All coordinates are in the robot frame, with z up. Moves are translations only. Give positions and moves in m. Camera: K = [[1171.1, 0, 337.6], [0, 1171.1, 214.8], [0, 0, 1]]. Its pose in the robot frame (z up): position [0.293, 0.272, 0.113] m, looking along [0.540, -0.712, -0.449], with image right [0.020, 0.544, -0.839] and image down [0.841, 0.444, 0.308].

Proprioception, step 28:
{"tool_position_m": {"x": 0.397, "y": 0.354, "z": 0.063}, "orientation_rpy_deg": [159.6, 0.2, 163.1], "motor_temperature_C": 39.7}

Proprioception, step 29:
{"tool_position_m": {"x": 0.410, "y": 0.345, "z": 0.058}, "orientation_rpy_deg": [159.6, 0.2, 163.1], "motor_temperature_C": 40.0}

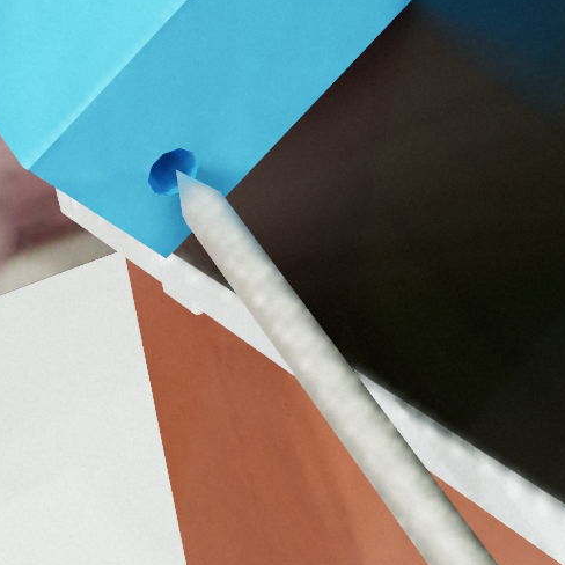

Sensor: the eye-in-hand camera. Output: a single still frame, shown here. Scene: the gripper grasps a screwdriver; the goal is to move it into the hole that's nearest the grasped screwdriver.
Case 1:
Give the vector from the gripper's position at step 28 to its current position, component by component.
{"x": 0.013, "y": -0.009, "z": -0.005}
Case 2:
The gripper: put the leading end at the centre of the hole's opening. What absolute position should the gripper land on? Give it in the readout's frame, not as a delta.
{"x": 0.410, "y": 0.345, "z": 0.058}
